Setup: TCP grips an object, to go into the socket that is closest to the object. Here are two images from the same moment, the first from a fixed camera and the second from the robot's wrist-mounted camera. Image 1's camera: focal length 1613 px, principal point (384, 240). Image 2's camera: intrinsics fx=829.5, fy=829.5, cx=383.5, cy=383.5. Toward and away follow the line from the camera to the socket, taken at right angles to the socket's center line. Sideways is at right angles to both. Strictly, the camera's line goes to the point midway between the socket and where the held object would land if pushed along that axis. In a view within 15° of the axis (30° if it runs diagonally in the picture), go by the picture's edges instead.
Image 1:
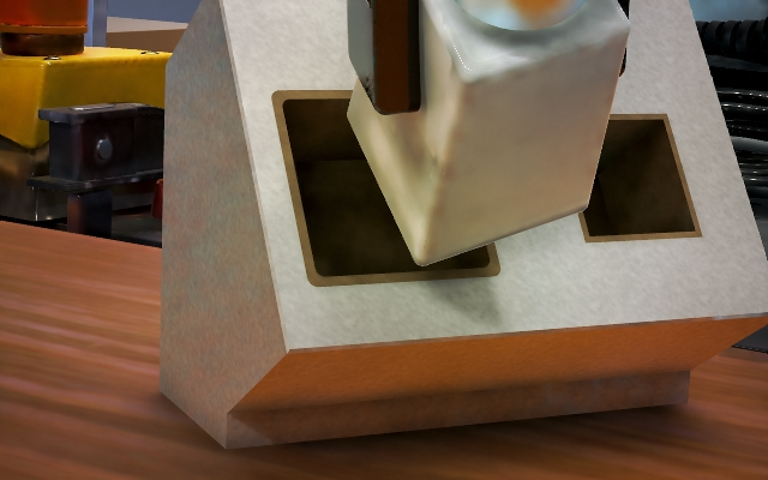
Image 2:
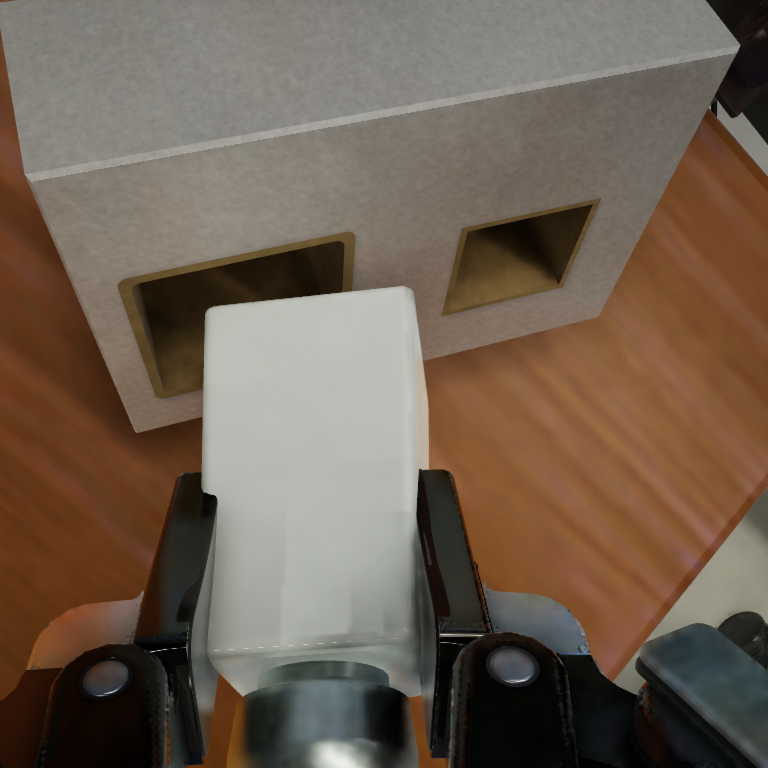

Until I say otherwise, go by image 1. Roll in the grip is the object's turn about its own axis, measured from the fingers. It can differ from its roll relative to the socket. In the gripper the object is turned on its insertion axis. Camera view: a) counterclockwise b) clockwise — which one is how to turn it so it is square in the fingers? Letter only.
b
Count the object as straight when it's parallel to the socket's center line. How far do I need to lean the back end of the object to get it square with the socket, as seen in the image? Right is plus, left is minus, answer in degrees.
15°
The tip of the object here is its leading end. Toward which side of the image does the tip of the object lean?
Right
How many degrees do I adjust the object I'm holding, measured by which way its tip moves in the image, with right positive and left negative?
-15°
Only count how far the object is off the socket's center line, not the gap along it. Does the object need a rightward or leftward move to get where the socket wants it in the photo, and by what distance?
Leftward, 8.0 mm
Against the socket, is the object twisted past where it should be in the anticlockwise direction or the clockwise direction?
anticlockwise
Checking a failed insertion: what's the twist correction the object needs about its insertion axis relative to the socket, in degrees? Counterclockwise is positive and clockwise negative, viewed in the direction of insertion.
-10°
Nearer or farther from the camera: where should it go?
nearer
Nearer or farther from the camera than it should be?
farther
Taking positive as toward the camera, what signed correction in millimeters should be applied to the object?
+8.6 mm
